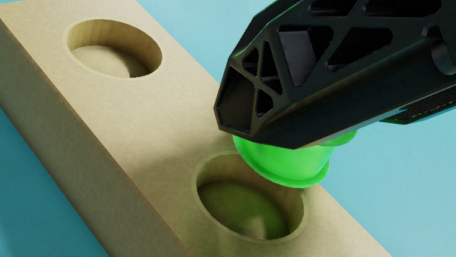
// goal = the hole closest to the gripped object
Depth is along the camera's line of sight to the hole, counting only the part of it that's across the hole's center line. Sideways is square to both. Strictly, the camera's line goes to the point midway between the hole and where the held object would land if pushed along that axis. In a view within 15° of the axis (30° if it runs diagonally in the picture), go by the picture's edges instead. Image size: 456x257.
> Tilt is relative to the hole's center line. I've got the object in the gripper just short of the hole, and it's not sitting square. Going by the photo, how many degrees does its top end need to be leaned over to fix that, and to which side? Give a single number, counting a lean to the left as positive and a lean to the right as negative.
4°

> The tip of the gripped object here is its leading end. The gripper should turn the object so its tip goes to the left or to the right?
So the tip goes to the right.

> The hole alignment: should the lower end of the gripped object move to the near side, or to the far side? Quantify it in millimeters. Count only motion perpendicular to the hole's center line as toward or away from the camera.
near side, 14.5 mm

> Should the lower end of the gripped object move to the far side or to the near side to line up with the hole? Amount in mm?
near side, 14.5 mm
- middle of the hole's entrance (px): (250, 194)
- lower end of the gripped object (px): (280, 147)
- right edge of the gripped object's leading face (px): (327, 173)
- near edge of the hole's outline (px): (232, 231)
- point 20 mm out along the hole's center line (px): (280, 133)
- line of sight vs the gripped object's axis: 51°
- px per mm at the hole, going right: 4.2
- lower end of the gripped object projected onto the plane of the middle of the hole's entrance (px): (273, 163)
